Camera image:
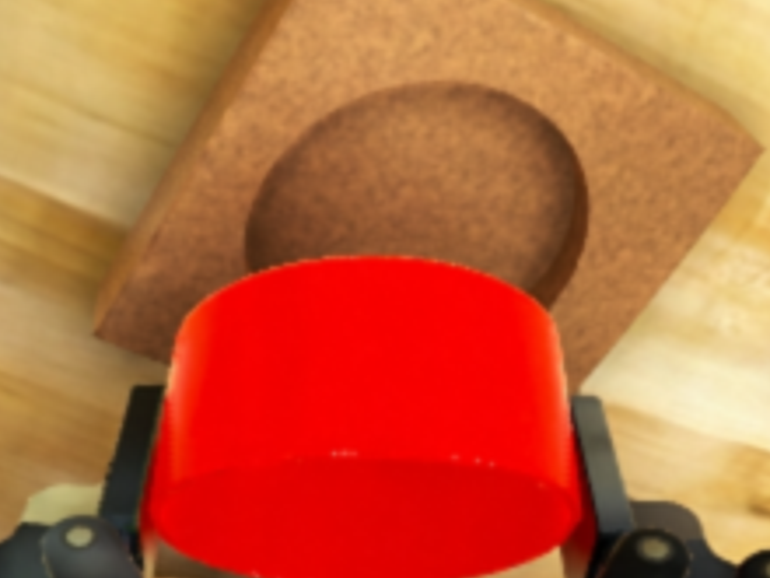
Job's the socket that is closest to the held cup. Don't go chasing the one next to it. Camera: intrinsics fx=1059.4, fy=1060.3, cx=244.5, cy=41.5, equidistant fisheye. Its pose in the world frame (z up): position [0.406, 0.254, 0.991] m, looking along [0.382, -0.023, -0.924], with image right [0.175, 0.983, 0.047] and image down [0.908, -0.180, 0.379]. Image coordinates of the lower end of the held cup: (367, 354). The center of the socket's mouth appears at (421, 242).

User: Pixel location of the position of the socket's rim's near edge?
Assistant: (379, 89)
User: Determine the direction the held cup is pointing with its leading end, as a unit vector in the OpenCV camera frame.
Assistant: [0.07, -0.71, 0.70]
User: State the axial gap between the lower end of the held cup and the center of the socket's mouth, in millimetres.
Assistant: 29.7 mm
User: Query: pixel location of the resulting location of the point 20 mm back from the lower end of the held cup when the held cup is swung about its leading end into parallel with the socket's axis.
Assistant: (383, 427)
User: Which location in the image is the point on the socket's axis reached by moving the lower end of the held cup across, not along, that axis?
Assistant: (451, 330)
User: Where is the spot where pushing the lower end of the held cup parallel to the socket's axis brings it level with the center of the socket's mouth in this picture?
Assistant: (346, 264)
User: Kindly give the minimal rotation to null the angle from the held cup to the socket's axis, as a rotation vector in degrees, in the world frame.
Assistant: [-11, -22, 0]
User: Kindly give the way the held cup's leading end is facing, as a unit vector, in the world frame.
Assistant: [-0.37, 0.18, -0.91]
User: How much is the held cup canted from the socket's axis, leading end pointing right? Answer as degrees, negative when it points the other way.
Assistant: 13
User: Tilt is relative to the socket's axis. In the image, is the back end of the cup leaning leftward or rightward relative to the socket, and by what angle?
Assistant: Leftward, 13°
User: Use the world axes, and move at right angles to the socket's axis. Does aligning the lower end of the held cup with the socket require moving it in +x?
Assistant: No
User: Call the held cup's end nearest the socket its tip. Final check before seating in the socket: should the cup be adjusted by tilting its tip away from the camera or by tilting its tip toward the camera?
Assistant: It should be adjusted by tilting its tip 21° away from the camera.
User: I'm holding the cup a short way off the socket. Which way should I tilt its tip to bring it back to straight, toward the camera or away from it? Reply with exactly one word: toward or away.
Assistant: away
